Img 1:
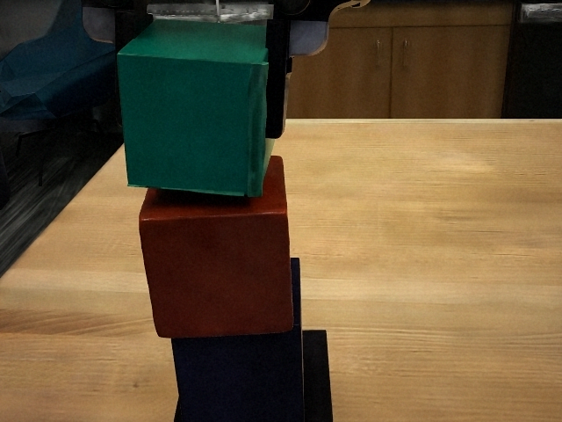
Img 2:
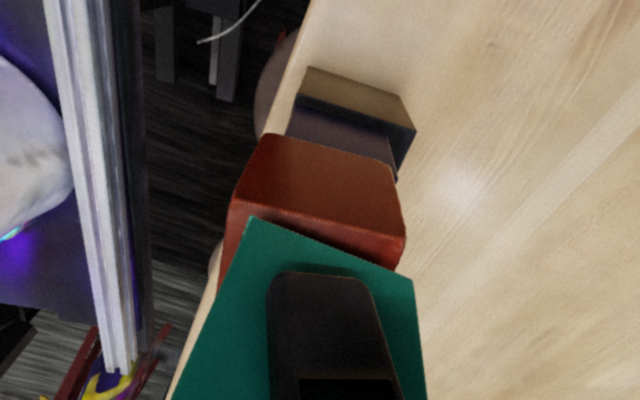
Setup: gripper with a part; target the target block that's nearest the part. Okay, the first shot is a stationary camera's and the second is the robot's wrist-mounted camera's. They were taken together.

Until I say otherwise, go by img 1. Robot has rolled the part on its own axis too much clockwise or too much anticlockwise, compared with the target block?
clockwise
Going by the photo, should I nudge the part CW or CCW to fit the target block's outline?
Nudge it 8° CCW.
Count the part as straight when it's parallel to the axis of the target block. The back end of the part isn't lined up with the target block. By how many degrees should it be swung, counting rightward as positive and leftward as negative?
-4°
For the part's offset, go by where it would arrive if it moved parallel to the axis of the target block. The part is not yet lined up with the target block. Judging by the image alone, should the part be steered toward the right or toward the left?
Toward the right
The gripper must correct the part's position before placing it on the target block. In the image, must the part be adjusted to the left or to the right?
To the right
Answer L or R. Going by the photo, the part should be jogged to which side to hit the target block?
R
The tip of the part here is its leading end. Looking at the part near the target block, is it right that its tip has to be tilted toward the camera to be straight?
Yes
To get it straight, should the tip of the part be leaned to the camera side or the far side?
Lean it 4° to the camera side.
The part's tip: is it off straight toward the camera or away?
Away, by 4°.
